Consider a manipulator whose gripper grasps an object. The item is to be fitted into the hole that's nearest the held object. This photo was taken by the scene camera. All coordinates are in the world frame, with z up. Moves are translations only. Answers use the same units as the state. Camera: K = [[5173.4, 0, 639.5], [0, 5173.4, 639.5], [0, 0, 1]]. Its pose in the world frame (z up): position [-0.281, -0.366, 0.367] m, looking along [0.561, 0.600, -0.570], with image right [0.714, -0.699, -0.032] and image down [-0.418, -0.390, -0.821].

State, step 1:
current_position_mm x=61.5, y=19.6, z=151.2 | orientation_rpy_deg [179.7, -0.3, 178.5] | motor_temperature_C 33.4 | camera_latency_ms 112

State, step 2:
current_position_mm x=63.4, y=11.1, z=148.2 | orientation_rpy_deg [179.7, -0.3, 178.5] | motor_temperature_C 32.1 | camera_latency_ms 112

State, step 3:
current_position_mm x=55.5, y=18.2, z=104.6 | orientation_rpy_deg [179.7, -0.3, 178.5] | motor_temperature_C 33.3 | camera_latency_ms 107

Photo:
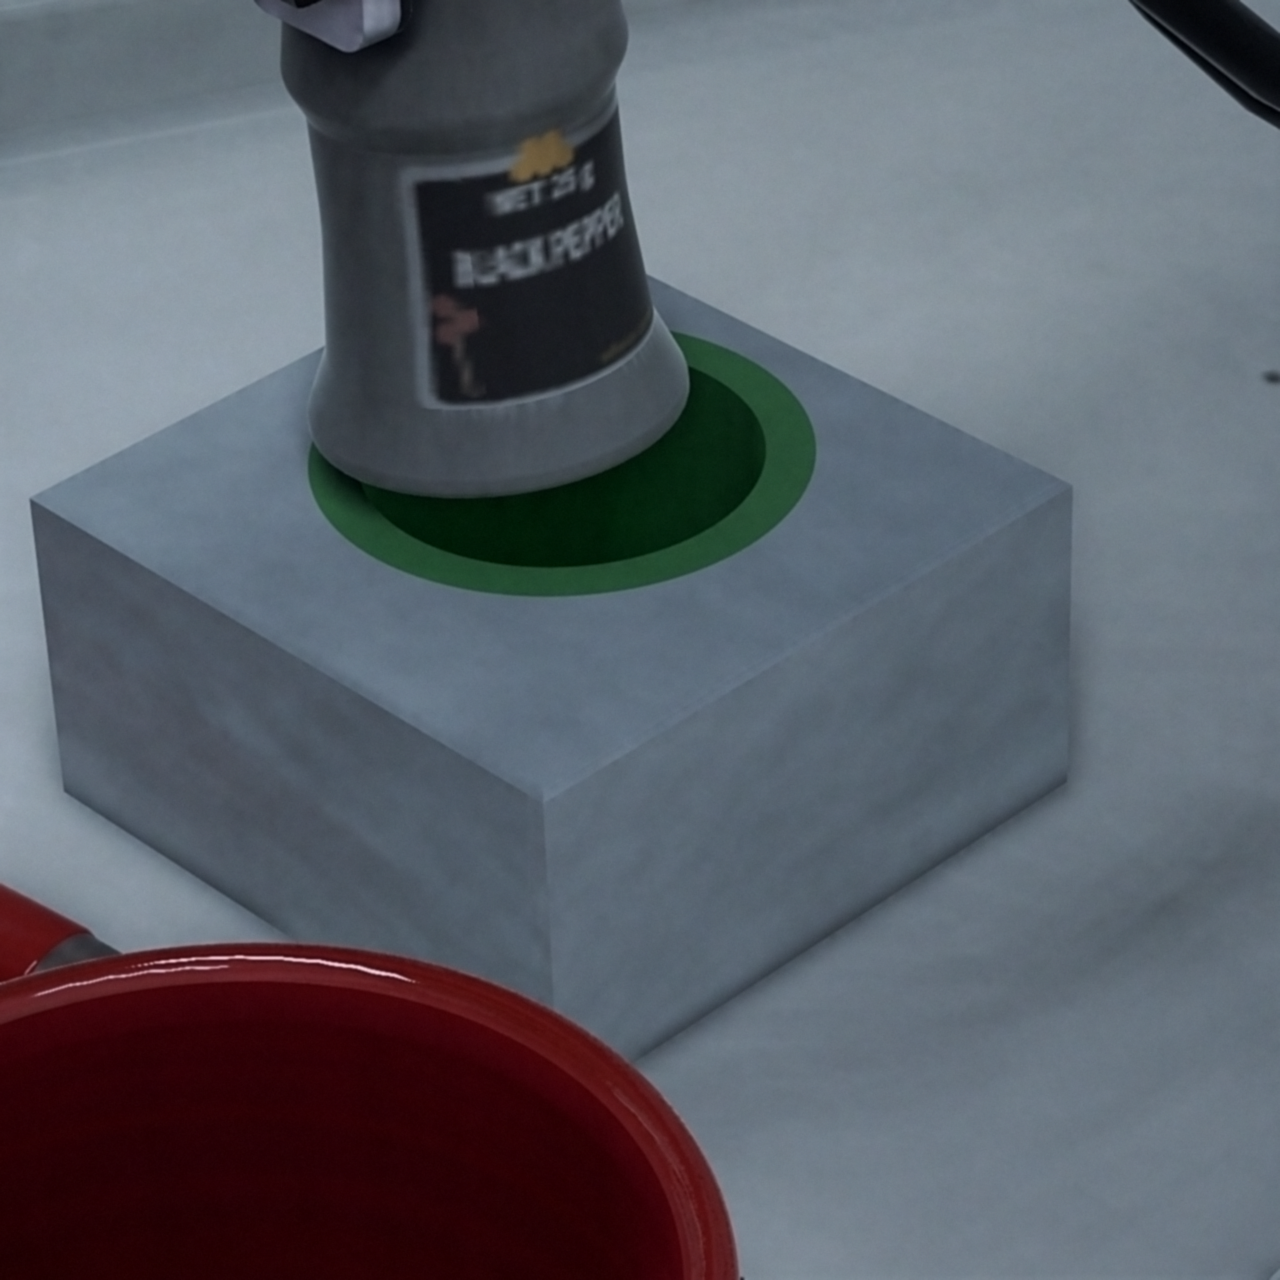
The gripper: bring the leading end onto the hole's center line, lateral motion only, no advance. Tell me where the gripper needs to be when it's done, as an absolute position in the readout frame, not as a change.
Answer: x=58.9, y=11.6, z=104.6
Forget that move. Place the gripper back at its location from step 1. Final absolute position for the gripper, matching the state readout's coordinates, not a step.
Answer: x=61.5, y=19.6, z=151.2
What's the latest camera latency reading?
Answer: 107 ms
